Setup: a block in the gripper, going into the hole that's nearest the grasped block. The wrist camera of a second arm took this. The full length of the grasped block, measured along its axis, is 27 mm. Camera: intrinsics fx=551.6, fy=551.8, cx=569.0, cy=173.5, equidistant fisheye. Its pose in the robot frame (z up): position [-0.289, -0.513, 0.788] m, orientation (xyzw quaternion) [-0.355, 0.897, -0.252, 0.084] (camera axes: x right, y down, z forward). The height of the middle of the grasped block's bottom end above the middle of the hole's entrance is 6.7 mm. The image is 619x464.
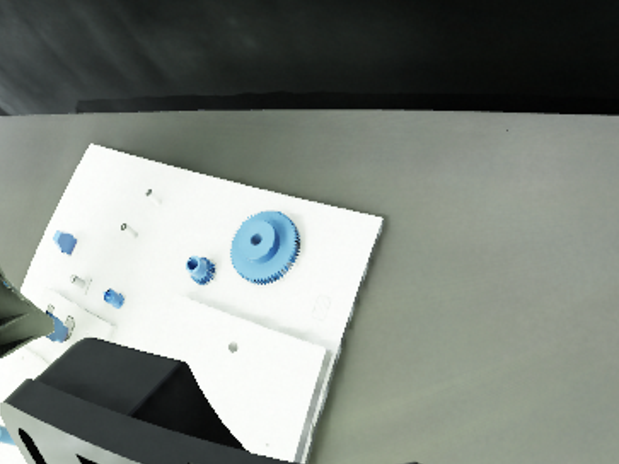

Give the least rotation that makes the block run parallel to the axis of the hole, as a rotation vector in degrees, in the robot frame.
[-3, -6, 0]

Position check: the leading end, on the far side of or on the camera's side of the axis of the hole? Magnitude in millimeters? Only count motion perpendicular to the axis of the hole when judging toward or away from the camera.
Unclear from this view: somewhere between 9.0 mm to the camera's side and 2.0 mm to the far side. I'd look again from closer, or from another side.

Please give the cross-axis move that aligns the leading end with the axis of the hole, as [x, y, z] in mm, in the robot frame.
[8.0, -2.5, 0.0]

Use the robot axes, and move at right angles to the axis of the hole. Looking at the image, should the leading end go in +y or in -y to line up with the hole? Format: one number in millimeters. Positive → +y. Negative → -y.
-2.5

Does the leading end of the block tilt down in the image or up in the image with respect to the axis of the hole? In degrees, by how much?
Unclear from this view: somewhere between 5° up and 26° down. A closer look or another angle would help.

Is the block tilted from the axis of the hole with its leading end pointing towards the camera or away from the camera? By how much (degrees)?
Can't tell exactly from this view: probably between 16° towards and 15° away. I'd look again from closer, or from another side.
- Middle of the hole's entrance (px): [67, 328]
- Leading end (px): [63, 335]
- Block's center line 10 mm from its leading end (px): [56, 330]
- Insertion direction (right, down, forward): [-0.03, 0.51, 0.86]
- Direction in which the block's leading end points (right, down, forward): [0.02, 0.59, 0.80]
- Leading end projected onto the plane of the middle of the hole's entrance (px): [68, 337]
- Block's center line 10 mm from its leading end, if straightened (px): [56, 331]
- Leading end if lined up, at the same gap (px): [63, 326]
